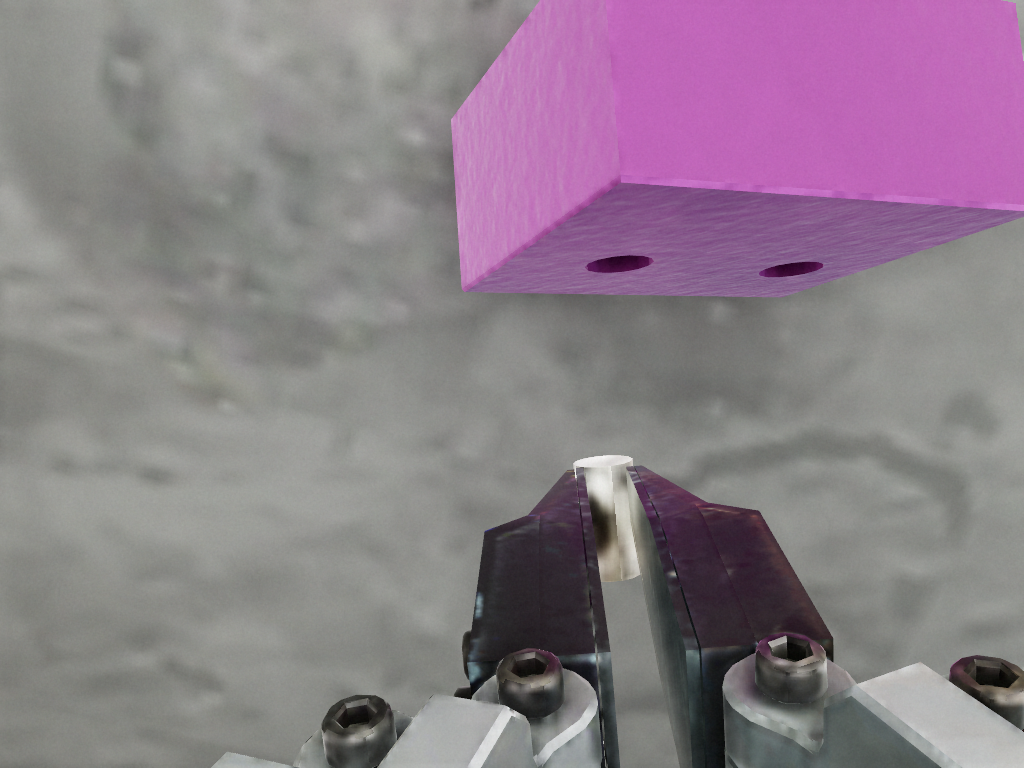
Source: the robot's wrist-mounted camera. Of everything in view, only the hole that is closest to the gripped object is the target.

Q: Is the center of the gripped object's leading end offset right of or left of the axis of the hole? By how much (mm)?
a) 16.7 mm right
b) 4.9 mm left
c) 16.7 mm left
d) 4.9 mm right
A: b
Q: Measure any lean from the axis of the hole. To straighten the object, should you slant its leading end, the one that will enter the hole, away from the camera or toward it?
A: away
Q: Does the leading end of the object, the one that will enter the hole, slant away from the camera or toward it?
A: toward
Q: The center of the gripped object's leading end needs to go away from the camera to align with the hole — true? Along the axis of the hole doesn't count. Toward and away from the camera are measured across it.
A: no
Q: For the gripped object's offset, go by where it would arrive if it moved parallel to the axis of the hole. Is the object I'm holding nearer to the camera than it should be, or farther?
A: It's farther than it should be.
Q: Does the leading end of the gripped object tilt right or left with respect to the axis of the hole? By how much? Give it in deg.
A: left, 1°
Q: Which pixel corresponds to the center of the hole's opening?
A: x=619, y=264
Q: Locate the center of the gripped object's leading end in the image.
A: x=602, y=461
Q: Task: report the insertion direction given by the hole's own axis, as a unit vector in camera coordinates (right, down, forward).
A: [-0.07, -0.99, 0.11]
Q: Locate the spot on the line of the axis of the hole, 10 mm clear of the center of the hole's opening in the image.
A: x=624, y=330
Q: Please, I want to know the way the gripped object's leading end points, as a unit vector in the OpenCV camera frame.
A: [-0.10, -0.99, -0.09]
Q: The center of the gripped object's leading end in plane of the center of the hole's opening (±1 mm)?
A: no
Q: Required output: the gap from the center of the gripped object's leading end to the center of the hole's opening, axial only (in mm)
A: 29.1 mm
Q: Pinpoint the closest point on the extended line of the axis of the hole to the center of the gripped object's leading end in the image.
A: x=635, y=458
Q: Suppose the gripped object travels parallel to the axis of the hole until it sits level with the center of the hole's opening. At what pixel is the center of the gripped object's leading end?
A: x=588, y=276
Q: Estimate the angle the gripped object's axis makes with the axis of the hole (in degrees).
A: 11°
